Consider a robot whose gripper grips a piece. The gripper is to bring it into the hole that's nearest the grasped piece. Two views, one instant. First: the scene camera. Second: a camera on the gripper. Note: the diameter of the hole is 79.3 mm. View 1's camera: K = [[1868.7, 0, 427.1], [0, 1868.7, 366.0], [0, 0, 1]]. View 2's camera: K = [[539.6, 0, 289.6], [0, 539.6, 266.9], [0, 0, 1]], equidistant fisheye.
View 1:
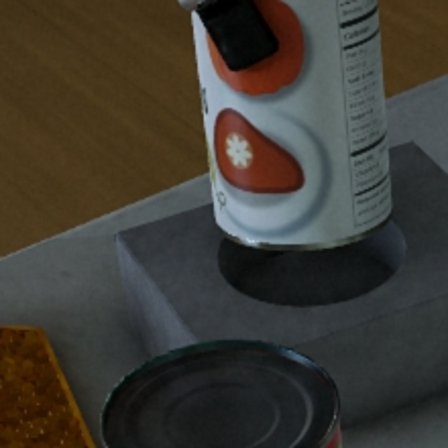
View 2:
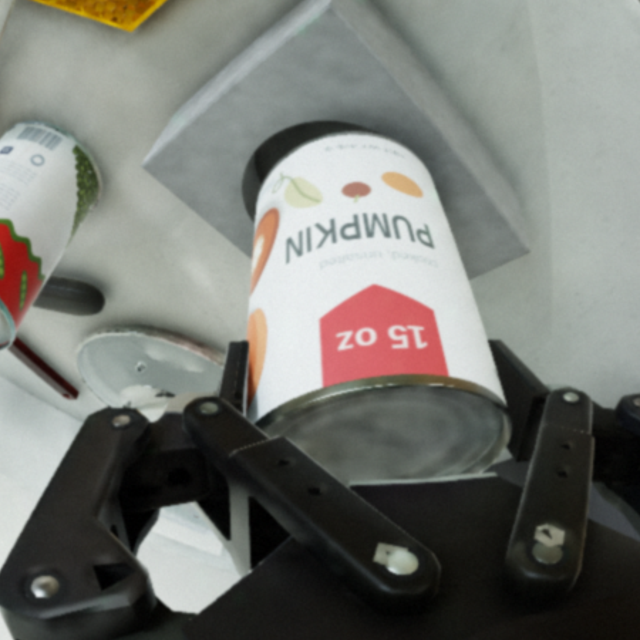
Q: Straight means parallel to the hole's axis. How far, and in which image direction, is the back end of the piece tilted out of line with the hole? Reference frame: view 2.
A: 10° to the right
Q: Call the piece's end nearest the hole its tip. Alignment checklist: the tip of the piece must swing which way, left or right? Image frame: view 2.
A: right
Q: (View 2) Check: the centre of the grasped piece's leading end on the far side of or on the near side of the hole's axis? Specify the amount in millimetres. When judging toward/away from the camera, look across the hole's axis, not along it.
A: 5.0 mm to the near side
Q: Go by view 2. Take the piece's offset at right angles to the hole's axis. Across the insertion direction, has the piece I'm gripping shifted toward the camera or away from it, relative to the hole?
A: It has shifted toward the camera.
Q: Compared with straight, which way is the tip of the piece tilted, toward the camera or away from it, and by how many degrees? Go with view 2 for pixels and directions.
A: Away from the camera, 4°
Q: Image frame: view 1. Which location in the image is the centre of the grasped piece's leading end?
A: (304, 218)
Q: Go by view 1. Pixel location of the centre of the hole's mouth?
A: (311, 250)
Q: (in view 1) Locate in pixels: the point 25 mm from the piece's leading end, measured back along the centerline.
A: (299, 161)
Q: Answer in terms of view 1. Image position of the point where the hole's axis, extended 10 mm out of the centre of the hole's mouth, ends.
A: (309, 230)
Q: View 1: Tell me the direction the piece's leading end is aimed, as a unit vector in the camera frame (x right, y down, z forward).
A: [0.05, 0.89, 0.45]
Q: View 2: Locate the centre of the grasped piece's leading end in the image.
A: (346, 209)
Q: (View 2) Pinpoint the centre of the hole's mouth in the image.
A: (330, 199)
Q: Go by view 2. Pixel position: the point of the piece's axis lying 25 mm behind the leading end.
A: (352, 248)
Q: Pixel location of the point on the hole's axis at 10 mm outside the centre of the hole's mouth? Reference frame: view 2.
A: (328, 214)
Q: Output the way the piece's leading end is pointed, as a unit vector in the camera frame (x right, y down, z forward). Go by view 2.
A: [-0.01, -0.68, 0.74]
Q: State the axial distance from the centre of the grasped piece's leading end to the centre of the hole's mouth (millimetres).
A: 10.8
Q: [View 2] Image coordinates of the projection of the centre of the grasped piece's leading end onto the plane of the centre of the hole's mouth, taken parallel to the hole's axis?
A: (348, 193)
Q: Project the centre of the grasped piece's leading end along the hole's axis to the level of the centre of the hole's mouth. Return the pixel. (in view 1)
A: (306, 239)
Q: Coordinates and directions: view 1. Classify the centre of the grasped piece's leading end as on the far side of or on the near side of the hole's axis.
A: Far side
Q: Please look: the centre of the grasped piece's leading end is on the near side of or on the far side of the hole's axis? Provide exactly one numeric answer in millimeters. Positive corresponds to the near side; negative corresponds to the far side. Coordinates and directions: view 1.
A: -8.5
